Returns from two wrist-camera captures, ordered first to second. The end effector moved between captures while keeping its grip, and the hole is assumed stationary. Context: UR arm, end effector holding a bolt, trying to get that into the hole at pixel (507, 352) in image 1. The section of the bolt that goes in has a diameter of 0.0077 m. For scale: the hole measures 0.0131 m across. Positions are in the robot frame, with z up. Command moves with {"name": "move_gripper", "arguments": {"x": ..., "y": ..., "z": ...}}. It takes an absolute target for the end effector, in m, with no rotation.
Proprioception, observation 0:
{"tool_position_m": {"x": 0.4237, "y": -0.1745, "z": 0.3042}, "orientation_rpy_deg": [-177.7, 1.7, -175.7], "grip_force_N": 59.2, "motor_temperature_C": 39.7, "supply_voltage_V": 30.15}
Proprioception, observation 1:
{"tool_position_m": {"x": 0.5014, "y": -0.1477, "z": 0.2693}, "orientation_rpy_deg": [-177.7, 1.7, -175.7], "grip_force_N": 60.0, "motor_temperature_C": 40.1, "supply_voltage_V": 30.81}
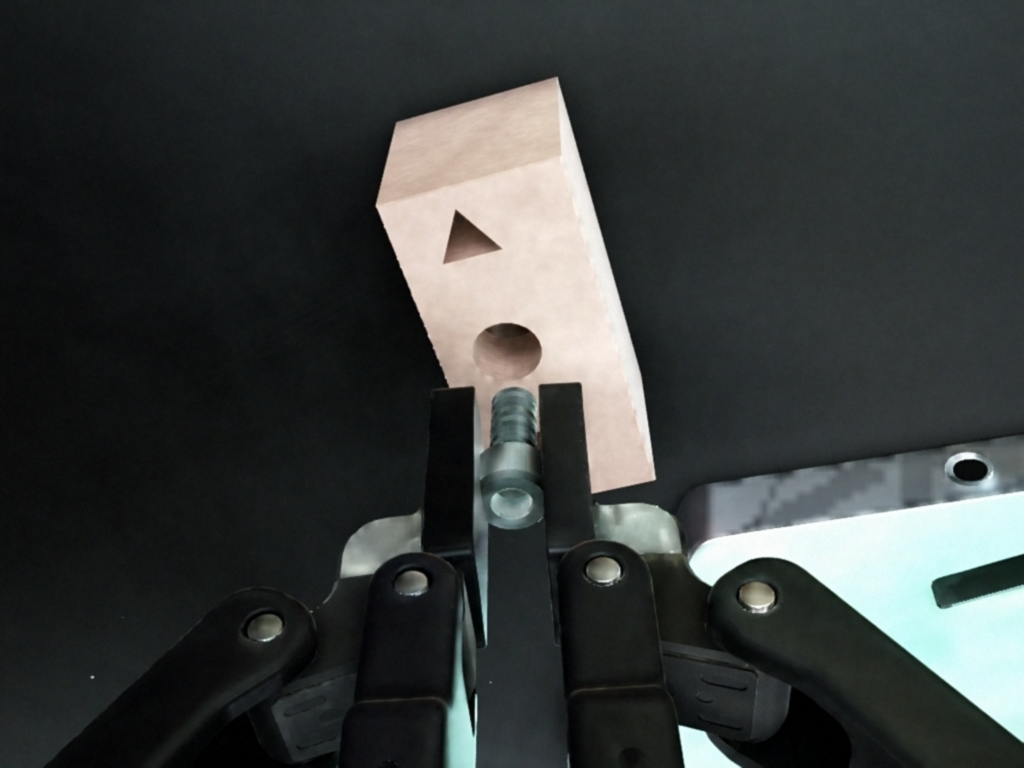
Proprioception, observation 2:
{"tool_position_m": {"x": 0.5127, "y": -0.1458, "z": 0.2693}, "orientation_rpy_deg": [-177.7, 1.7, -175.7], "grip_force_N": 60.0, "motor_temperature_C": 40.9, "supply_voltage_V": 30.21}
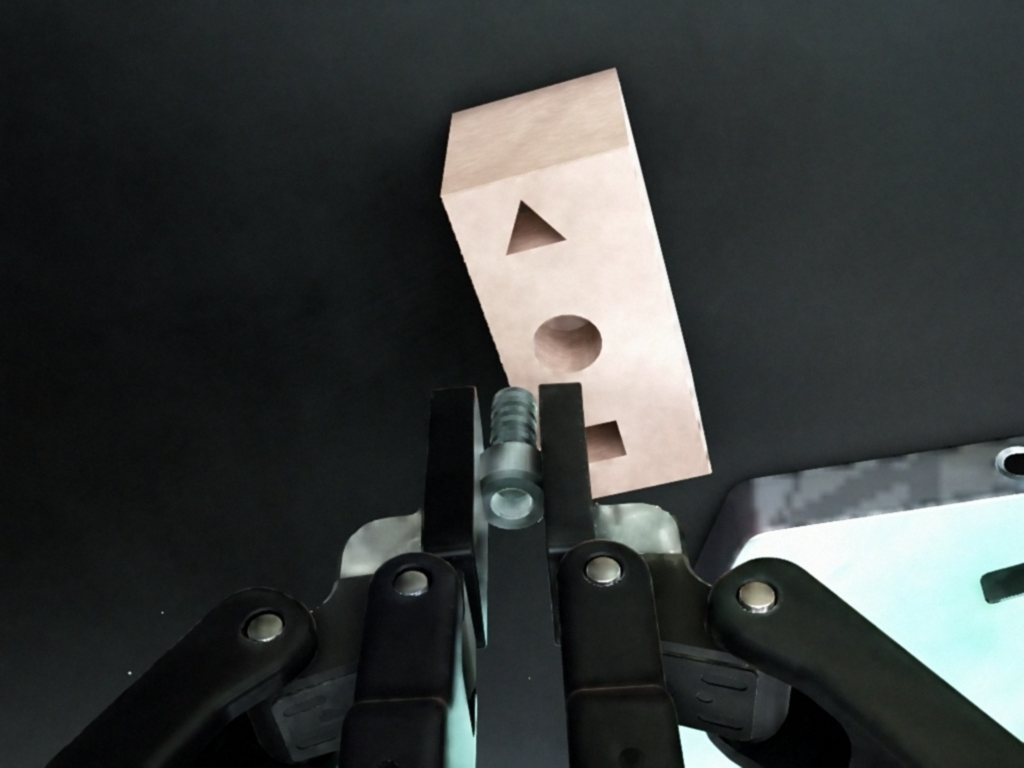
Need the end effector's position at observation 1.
{"x": 0.5014, "y": -0.1477, "z": 0.2693}
